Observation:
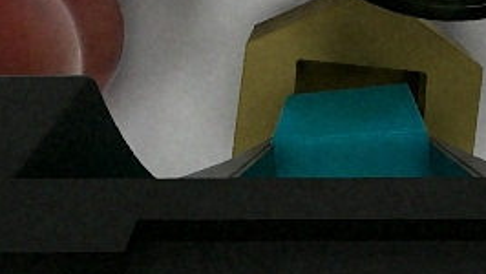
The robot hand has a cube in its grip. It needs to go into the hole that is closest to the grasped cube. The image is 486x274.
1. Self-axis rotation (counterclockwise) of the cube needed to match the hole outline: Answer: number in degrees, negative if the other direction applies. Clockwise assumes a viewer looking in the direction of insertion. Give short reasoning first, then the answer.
Across its leading end, its midline runs from (290, 151) to (418, 137)
Matched to the hole, that would run from (290, 137) to (417, 151)
So it's rolled about 12° counterclockwise
So: -12
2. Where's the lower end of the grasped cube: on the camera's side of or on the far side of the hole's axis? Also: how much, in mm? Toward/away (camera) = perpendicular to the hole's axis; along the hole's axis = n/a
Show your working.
Leading end at (354, 144), hole at (358, 126)
Gap along the axis ≈ 3.4 mm
Pushed straight in, it lands at (353, 139)
Its miss has a component of 12.3 px away from the camera
Scale that way ≈ 2.74 px/mm
Offset = 12.3 / 2.74 = 4.5 mm
So: 4.5 mm to the far side
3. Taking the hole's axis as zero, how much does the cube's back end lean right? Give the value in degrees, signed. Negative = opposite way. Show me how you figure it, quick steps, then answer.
Leading end at (354, 144)
20 mm back along its center line: (357, 173)
If it were straight, that would be at (359, 178)
The difference has a component of 0.8 px left
At about 3.19 px/mm, that's 0.8 / 3.19 = 0.3 mm
Its back end leans asin(0.3 / 20) = 1° that way, so its leading end points right
So: -1
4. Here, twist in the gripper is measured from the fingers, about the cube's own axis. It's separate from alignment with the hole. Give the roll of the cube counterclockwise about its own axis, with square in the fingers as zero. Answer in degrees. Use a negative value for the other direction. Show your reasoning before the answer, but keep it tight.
Across its leading end, its midline runs from (290, 151) to (418, 137)
Square in the fingers, that would run from (290, 145) to (418, 143)
So it's rolled about 5° counterclockwise
So: +5
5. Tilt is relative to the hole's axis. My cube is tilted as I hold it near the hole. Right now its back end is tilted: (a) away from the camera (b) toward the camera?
b
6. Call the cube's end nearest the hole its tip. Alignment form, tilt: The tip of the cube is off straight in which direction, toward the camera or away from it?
The tip is off straight by 4° away from the camera.
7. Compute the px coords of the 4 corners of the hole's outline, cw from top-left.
(297, 58), (432, 72), (418, 192), (282, 180)
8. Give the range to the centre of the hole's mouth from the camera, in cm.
19.5 cm
